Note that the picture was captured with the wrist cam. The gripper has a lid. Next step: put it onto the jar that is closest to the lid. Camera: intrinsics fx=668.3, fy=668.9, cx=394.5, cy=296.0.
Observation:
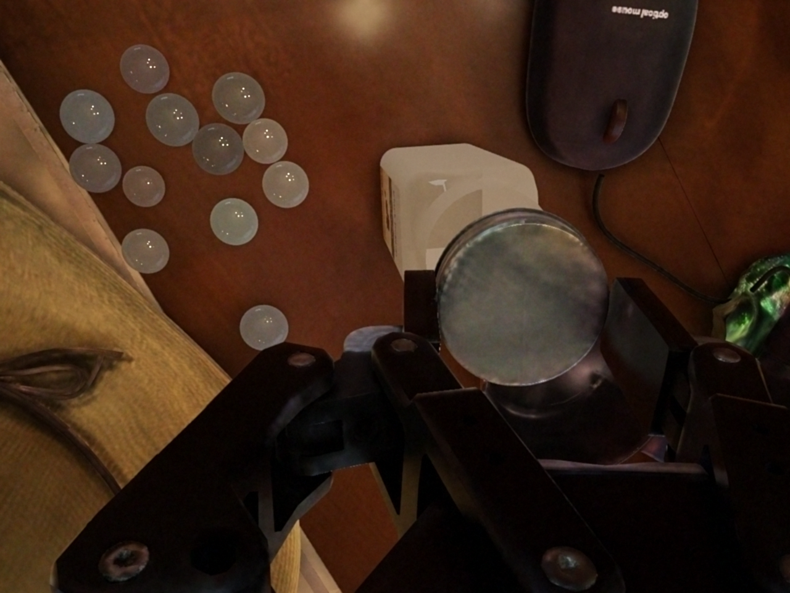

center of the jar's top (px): (490,254)
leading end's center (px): (514,292)
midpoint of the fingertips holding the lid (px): (516,303)
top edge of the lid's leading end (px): (519,207)
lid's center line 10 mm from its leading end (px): (522,305)
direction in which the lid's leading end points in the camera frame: [-0.01, -0.32, 0.95]
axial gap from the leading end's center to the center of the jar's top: 20.0 mm
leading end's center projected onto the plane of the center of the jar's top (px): (494,270)

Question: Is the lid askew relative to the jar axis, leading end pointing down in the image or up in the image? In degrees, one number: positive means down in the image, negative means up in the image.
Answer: 0

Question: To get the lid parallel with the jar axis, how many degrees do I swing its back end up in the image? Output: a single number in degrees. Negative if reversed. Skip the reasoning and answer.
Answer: 0

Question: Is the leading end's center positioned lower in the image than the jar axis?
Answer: yes

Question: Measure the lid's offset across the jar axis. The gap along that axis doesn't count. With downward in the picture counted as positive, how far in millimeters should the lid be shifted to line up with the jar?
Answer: -4.7 mm

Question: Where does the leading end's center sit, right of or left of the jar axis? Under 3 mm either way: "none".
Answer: none

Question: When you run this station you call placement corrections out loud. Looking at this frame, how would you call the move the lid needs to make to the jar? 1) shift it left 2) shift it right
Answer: 1

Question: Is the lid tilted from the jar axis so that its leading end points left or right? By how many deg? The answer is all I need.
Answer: 7 deg right

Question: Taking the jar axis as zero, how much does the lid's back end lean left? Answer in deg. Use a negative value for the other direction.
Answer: +7
